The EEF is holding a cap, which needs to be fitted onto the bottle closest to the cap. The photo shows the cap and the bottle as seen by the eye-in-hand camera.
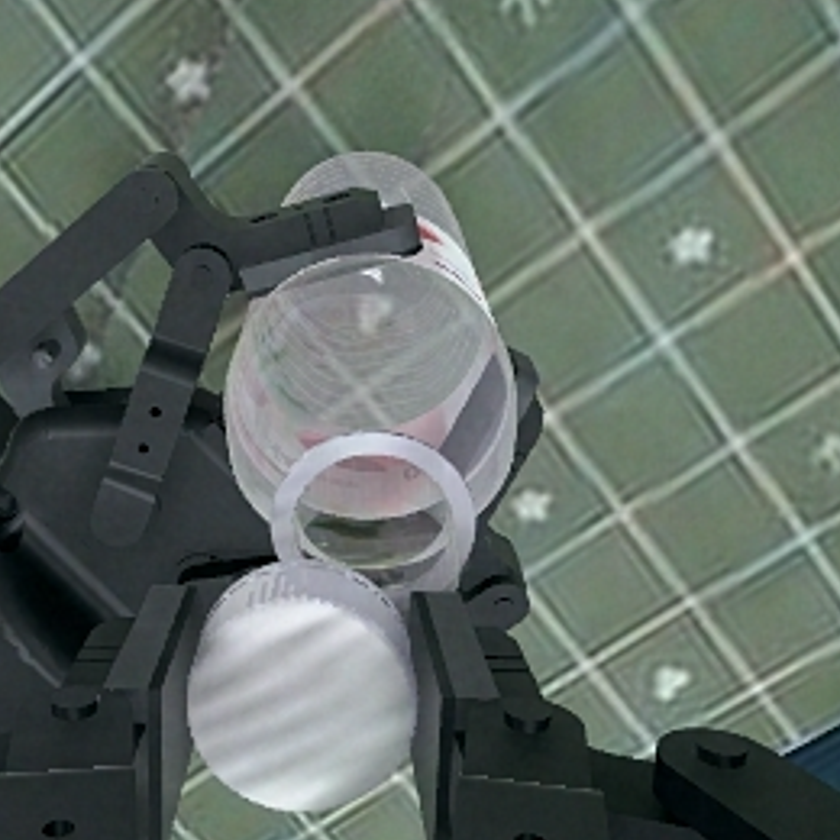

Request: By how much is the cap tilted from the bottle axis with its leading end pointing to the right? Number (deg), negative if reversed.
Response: -1
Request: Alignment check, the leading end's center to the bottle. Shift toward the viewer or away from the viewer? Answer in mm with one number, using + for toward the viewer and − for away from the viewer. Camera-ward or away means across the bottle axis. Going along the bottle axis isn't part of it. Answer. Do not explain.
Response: +10.4
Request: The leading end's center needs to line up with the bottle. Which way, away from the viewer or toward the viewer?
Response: Toward
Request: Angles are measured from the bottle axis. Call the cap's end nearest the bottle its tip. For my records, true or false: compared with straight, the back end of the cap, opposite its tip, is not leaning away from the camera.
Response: True
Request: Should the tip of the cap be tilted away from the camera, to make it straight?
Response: No
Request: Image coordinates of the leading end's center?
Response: (304, 660)
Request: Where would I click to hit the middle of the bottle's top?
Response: (372, 527)
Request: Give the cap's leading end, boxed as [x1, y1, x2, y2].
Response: [198, 559, 411, 758]
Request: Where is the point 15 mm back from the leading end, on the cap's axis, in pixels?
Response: (301, 706)
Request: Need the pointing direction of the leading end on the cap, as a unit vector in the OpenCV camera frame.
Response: [0.03, -0.20, 0.98]
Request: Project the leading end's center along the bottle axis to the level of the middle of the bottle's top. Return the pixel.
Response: (310, 581)
